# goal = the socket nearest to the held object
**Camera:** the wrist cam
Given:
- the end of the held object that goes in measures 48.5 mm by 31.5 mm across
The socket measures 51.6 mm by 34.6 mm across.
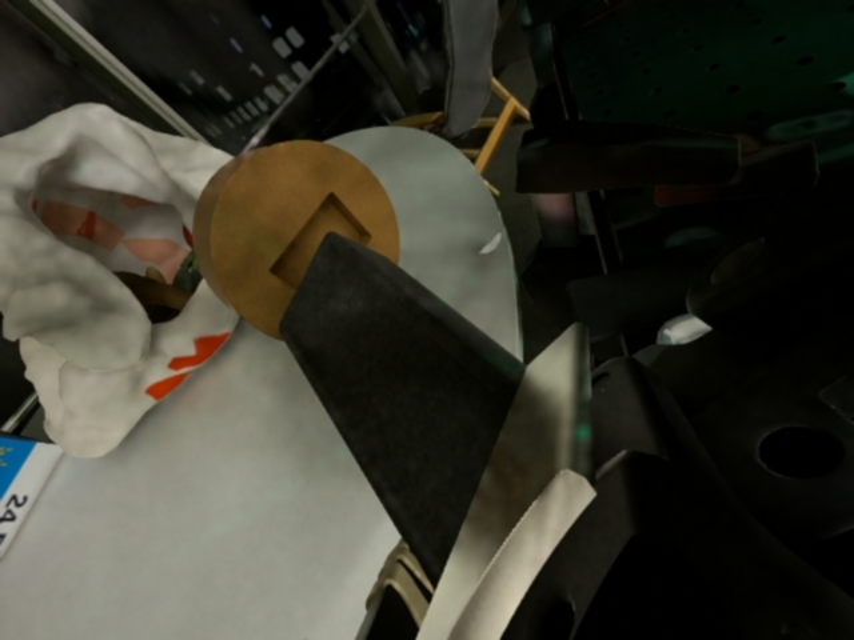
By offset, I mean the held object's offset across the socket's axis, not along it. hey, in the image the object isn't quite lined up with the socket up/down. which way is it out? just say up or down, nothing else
down

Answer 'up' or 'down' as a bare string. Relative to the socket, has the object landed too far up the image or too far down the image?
down

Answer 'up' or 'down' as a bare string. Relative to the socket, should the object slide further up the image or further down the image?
up

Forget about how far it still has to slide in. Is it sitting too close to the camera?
Yes

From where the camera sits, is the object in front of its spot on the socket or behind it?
in front

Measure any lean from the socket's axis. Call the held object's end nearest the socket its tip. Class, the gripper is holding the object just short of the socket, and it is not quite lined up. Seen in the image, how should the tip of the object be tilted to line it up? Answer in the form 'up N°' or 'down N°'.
down 17°

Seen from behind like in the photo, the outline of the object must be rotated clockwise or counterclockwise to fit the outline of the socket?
clockwise

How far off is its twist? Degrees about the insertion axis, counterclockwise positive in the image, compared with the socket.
+19

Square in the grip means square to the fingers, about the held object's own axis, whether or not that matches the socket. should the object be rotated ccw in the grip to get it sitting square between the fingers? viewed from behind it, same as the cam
no

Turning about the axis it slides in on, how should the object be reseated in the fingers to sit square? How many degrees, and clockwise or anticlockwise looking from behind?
8 degrees clockwise
